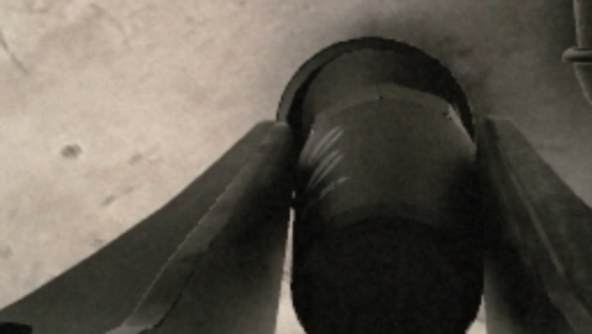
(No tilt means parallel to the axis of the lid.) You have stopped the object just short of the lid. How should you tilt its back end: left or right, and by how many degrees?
Left, 6°

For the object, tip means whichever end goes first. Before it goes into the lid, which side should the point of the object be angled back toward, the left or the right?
It should be angled back toward the right.

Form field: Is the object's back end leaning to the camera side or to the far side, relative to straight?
The back end leans 3° to the far side.

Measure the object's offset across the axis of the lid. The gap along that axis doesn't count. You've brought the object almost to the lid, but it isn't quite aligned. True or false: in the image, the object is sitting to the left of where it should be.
False

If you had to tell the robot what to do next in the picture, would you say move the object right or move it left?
I'd say move it left.

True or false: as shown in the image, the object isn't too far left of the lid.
True
